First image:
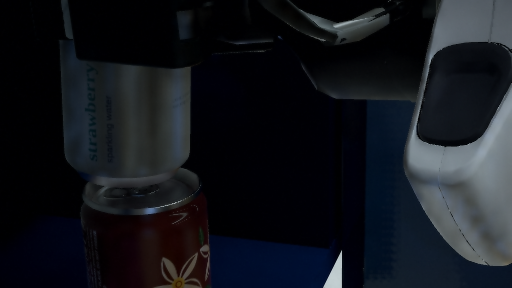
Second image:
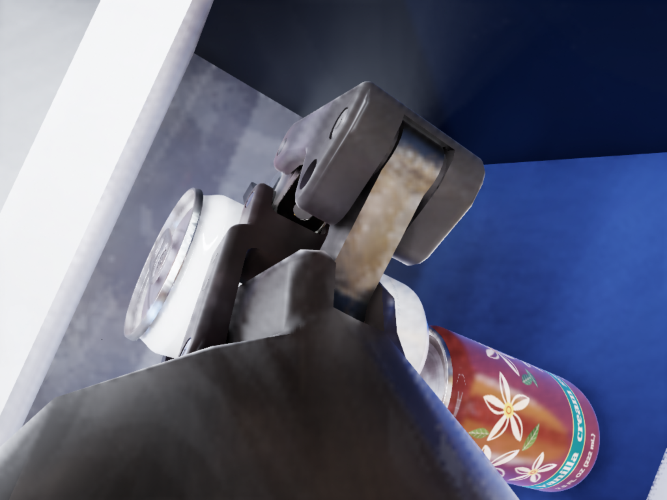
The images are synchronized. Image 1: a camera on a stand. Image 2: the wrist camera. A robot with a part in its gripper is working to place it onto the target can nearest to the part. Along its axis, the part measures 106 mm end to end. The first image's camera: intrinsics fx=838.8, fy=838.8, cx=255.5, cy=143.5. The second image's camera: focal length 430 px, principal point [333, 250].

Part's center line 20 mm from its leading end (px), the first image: [127, 128]
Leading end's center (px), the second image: [390, 348]
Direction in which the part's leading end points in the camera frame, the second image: [0.79, 0.39, 0.47]
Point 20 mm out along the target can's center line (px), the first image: [139, 143]
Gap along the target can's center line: 3 mm
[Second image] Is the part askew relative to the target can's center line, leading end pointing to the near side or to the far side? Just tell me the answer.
Far side
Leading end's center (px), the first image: [128, 169]
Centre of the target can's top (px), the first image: [142, 185]
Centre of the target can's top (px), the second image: [400, 382]
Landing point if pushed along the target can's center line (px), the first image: [128, 174]
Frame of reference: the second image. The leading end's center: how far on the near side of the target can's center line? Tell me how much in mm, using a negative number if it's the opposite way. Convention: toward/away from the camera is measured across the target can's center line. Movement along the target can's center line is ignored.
-10
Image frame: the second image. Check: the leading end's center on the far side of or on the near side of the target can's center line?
Far side
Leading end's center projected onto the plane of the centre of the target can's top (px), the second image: [395, 350]
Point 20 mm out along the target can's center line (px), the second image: [363, 370]
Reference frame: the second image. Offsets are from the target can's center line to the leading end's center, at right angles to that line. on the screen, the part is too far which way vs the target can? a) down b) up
b
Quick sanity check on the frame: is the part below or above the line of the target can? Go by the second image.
Above
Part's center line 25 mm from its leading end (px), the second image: [347, 331]
